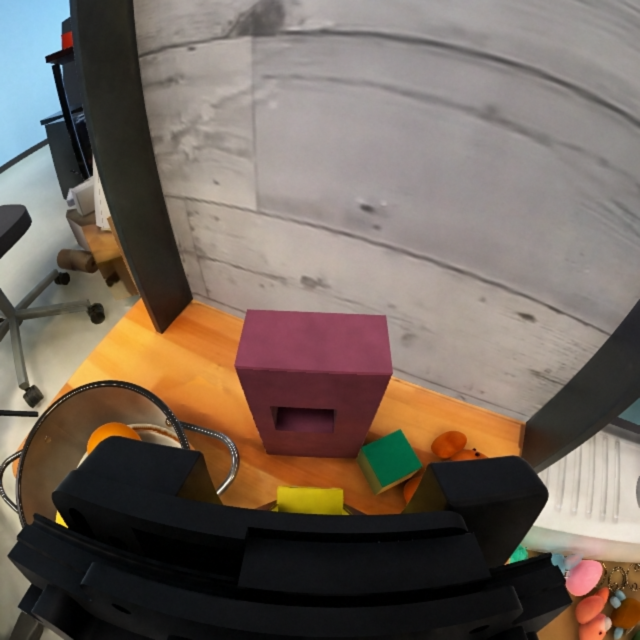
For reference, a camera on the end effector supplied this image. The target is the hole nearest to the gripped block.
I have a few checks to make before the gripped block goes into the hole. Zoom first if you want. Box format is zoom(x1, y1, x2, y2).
zoom(240, 380, 390, 530)
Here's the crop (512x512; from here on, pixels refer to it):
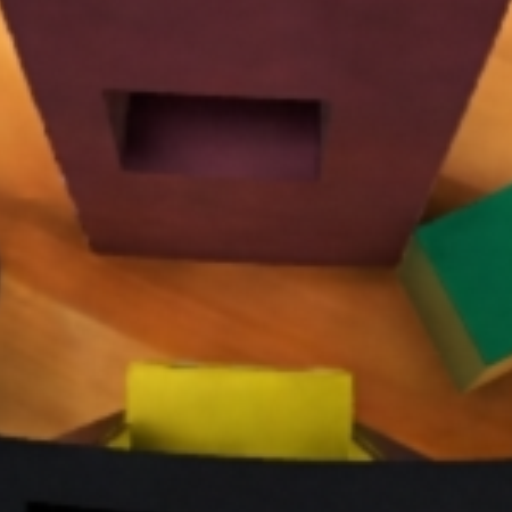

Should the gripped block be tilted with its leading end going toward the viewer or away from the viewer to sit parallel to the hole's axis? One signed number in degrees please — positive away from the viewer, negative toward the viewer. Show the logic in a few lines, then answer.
If it were straight, the gripped block would be seen about 79° from end-on
It's seen about 92° from end-on
Its rear end leans 92 - 79 = 13° away from the viewer, so its leading end points toward the viewer
So: 13

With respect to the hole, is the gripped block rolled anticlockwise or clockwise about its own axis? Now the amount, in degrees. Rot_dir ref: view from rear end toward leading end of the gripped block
1° anticlockwise

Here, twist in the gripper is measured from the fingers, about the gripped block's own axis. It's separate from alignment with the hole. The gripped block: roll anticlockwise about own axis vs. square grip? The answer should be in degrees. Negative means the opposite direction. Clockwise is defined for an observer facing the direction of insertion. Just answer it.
2
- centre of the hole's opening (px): (218, 140)
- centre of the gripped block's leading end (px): (244, 366)
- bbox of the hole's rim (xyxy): [101, 88, 333, 181]
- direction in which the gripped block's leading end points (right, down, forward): [0.04, -0.88, 0.46]
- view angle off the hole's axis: 67°
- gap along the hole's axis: 34.7 mm
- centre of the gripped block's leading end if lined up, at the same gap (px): (205, 361)
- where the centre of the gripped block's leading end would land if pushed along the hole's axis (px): (254, 148)
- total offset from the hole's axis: 6.0 mm
